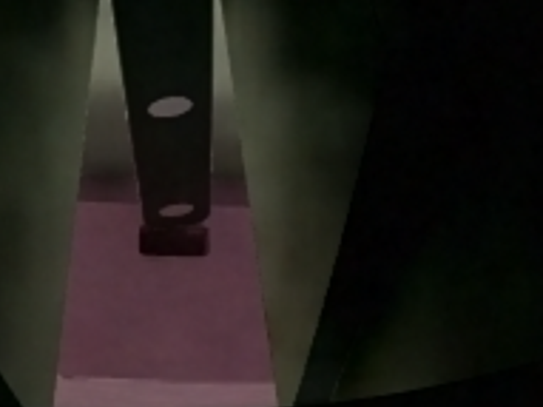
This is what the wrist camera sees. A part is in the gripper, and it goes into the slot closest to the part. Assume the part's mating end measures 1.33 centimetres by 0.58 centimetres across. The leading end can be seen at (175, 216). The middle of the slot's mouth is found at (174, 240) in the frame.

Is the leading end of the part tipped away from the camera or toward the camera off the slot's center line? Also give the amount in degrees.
away, 6°

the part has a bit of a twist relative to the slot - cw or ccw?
ccw

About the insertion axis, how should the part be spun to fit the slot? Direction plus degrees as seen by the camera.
CW 9°

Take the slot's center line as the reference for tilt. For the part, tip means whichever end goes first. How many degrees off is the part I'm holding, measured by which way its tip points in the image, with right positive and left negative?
3°

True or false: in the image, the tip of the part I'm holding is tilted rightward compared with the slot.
True

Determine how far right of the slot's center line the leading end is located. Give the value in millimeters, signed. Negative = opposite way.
0

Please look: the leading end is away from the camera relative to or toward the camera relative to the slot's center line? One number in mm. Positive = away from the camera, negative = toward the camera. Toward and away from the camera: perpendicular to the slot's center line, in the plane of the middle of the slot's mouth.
0

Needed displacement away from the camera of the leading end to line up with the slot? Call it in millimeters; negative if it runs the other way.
0

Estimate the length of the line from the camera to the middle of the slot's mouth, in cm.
21.2 cm

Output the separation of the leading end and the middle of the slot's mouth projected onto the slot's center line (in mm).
12 mm

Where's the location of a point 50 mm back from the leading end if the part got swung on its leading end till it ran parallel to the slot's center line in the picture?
(192, 88)

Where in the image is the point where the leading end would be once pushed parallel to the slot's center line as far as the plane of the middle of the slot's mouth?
(172, 240)

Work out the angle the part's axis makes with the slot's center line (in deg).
7°
